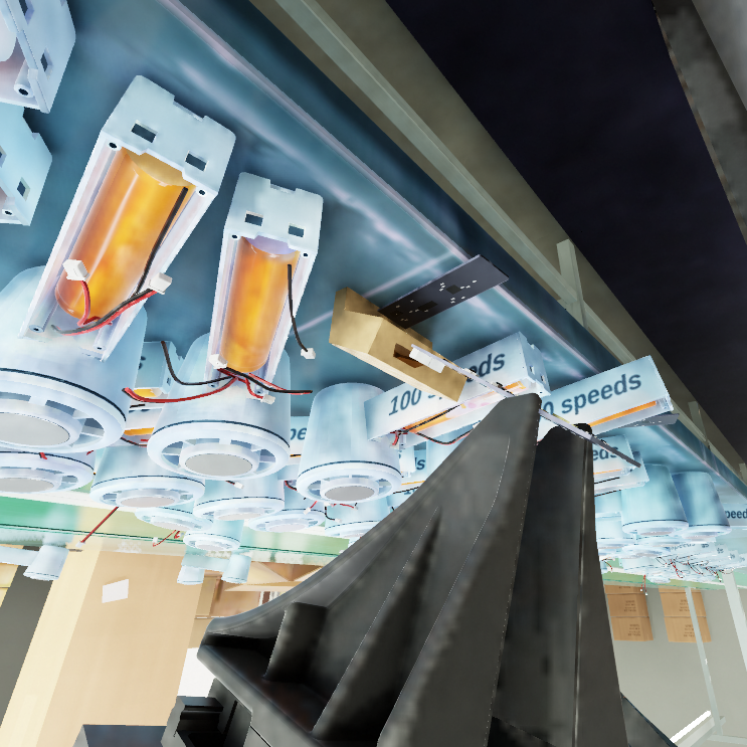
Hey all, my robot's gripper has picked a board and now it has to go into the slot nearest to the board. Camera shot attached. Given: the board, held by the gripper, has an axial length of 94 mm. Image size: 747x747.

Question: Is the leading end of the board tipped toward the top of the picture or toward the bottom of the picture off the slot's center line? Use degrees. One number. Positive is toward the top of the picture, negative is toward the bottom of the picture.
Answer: 7
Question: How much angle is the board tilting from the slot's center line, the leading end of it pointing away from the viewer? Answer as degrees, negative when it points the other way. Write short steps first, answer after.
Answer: If it were straight, the board would be seen about 46° from end-on
It's seen about 30° from end-on
Its back end leans 46 - 30 = 16° toward the viewer, so its leading end points away from the viewer
Answer: 16
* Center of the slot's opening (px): [410, 358]
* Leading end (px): [428, 359]
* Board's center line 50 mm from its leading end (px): [501, 399]
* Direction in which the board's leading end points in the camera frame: [-0.49, -0.20, 0.85]
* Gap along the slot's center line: 11.3 mm
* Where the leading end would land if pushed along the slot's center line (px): [408, 354]
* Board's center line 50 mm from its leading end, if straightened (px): [536, 388]
